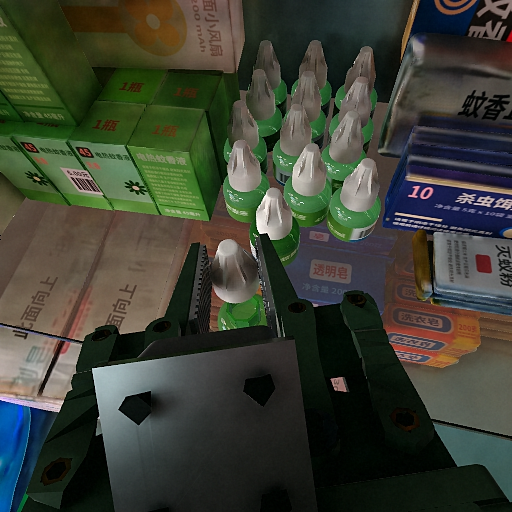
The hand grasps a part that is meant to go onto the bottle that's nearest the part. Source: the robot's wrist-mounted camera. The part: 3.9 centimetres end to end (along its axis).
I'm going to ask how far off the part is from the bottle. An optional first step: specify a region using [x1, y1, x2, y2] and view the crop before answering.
[160, 230, 280, 350]
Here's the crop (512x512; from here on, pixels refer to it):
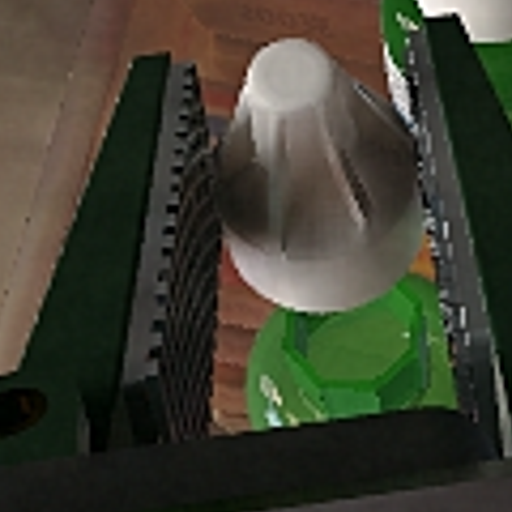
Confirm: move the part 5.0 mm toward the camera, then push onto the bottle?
Yes. It's already straight, so go ahead.
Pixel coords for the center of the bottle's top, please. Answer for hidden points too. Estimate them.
x=352, y=324
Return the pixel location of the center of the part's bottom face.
x=326, y=218
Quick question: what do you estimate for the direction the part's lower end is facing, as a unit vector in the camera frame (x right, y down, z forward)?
[0.05, 0.47, 0.88]
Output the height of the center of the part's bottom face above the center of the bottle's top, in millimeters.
26.9
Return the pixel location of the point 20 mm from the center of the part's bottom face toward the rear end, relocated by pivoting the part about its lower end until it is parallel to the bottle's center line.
x=308, y=149
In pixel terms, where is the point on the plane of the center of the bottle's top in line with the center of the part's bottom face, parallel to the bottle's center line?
x=346, y=292
